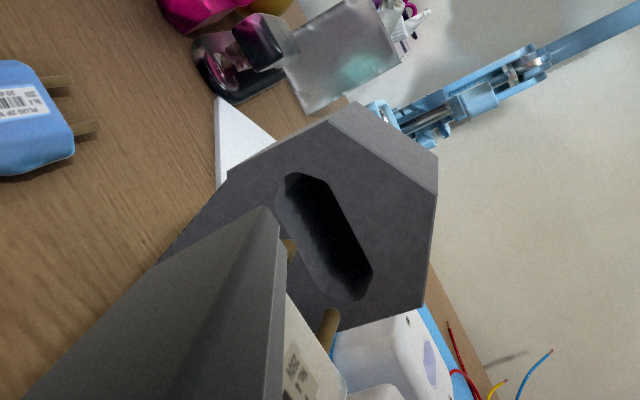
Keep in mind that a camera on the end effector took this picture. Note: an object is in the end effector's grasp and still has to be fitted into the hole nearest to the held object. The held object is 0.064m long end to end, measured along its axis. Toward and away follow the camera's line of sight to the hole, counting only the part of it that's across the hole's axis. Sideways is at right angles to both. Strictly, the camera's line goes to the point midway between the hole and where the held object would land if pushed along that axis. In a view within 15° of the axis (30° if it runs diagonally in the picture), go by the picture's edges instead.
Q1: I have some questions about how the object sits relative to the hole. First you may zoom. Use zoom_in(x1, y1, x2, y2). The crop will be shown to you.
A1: zoom_in(200, 120, 460, 380)
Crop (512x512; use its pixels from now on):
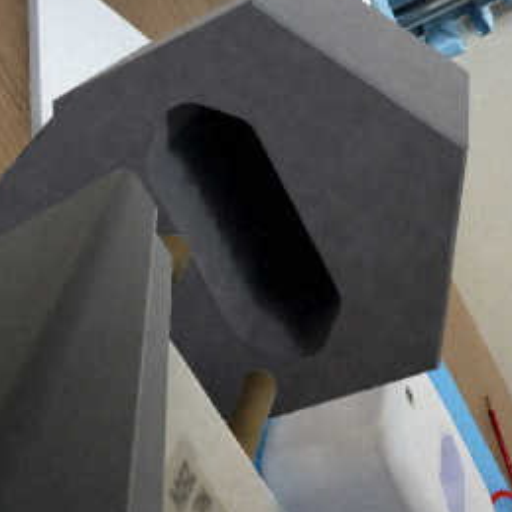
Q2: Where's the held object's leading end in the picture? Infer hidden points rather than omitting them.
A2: [220, 311]
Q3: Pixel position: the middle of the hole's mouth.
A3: [243, 235]
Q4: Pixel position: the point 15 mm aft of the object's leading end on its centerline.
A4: [180, 400]
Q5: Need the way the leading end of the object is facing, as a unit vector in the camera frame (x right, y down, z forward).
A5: [0.25, -0.42, 0.87]
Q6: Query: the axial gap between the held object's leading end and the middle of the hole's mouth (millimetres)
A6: 18.5 mm
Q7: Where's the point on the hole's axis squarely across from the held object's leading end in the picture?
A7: [203, 302]
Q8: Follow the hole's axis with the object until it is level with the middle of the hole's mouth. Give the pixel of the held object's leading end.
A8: [258, 243]
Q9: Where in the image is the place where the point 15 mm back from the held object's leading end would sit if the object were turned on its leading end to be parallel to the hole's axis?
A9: [179, 387]
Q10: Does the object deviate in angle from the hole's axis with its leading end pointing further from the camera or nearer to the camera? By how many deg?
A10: nearer, 5°
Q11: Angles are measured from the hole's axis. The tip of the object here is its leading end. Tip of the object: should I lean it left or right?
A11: Right.
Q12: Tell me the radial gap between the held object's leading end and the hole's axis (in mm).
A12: 2.2 mm
